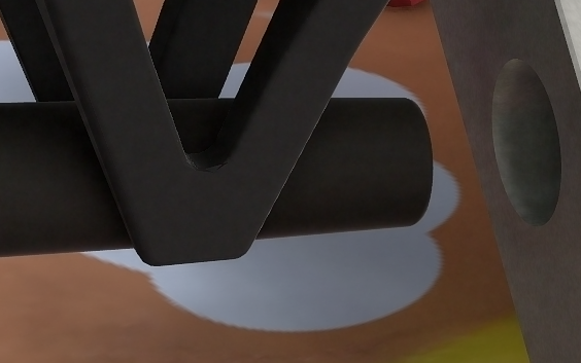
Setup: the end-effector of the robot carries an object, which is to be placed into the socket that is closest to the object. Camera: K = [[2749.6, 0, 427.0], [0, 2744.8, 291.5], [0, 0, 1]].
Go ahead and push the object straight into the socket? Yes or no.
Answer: No. Swing the object's tail end 6° toward the bottom of the picture, pivoting on its leading end. Then push it straight in.
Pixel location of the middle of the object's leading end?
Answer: (411, 161)
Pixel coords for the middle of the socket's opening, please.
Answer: (525, 143)
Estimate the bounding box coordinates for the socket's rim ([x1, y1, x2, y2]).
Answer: [491, 58, 561, 226]
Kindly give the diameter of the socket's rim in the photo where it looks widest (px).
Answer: 169 px
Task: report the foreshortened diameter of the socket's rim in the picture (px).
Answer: 65 px
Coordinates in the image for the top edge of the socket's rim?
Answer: (513, 59)
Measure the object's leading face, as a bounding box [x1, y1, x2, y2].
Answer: [388, 97, 435, 226]
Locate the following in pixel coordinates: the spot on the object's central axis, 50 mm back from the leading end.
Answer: (58, 177)
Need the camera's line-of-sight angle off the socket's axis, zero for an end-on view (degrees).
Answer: 67°
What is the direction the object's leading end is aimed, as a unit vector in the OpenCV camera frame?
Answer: [0.93, -0.06, 0.37]
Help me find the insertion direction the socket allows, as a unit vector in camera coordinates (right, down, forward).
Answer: [0.93, -0.16, 0.35]
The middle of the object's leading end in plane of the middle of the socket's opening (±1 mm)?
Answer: No
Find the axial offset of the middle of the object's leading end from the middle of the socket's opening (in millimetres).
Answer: 17 mm
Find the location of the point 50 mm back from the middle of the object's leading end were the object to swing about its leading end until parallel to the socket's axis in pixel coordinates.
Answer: (60, 214)
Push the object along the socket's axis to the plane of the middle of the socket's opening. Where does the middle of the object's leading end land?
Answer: (525, 144)
